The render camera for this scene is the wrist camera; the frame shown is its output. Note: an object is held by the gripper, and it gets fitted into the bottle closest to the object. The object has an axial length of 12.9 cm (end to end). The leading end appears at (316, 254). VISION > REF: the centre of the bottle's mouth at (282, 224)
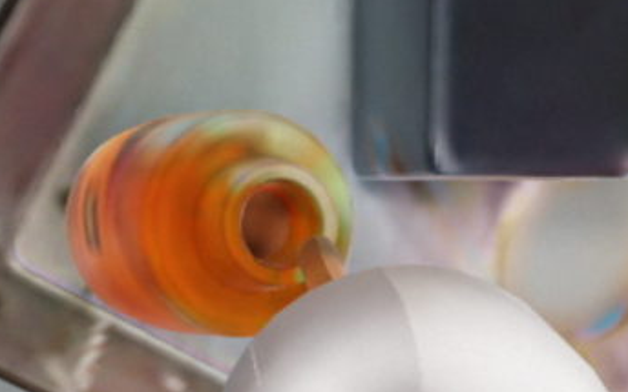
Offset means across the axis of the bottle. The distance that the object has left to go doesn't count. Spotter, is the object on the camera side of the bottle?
No

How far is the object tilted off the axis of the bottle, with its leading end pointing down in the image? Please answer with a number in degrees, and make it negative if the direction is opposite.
-10.1

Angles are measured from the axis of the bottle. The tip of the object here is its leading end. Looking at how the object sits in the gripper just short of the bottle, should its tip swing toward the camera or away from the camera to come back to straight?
Its tip should swing 13.2° toward the camera.

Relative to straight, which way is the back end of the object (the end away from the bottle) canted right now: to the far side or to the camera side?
Camera side
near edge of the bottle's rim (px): (239, 222)
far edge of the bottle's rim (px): (323, 226)
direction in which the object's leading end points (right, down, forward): [-0.05, -0.27, 0.96]
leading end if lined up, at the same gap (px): (295, 224)
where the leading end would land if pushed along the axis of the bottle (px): (303, 253)
